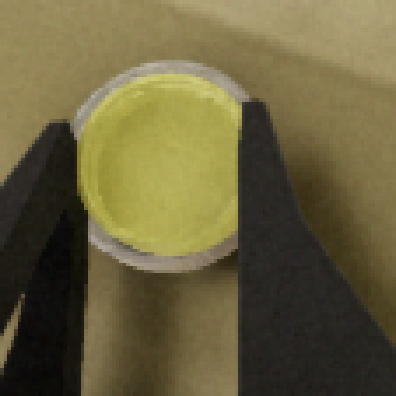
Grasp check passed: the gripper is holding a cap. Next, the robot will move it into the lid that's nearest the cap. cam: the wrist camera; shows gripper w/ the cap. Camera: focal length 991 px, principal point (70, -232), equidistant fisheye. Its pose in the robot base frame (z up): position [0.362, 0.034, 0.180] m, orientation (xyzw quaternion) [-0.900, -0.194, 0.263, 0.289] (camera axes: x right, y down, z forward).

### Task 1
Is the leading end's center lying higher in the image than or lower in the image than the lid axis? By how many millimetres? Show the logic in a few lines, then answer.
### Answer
Leading end at (176, 172), lid at (159, 158)
Gap along the axis ≈ 10.4 mm
Pushed straight in, it lands at (192, 188)
Its miss has a component of 35.0 px toward the bottom of the picture
Scale that way ≈ 5.13 px/mm
Offset = 35.0 / 5.13 = 6.8 mm
Final answer: 6.8 mm lower
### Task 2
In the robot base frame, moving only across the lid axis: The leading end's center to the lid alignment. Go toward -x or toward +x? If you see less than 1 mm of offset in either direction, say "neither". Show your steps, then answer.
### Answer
Move to the right ≈ -5.9 mm, along [0.84, 0.54, 0.00]
Move toward the bottom of the picture ≈ -6.8 mm, along [0.54, -0.84, 0.00]
x: -5.9 × 0.84 + -6.8 × 0.54 = -8.6 mm
Final answer: -x
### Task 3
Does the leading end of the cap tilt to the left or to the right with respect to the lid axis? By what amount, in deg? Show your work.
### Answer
Leading end at (176, 172)
10 mm back along its center line: (164, 160)
If it were straight, that would be at (159, 155)
The difference has a component of 4.5 px to the right
At about 6.04 px/mm, that's 4.5 / 6.04 = 0.7 mm
Its back end leans asin(0.7 / 10) = 4° that way, so its leading end points to the left
Final answer: 4° left
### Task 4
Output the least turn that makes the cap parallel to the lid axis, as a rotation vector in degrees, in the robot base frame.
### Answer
[-3, -7, 0]
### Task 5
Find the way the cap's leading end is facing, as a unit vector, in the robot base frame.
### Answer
[-0.12, 0.05, -0.99]
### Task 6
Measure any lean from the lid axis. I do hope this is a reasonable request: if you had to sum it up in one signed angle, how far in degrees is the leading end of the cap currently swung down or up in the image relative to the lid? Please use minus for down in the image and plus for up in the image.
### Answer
+6°
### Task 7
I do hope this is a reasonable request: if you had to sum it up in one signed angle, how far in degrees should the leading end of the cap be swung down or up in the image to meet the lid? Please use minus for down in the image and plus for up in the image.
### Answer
-6°
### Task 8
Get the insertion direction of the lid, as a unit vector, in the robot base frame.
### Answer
[0.00, 0.00, -1.00]
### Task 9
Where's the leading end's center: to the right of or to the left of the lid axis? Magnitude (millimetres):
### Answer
5.9 mm right
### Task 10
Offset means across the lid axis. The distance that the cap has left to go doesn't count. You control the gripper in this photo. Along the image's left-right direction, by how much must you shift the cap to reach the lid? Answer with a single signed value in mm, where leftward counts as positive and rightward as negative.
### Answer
+5.9 mm
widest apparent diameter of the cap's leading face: 174 px
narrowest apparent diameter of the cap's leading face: 163 px
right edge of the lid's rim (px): (260, 142)
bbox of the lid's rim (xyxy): [63, 65, 260, 256]
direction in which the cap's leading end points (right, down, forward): [0.29, 0.55, 0.78]
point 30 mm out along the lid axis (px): (104, 101)
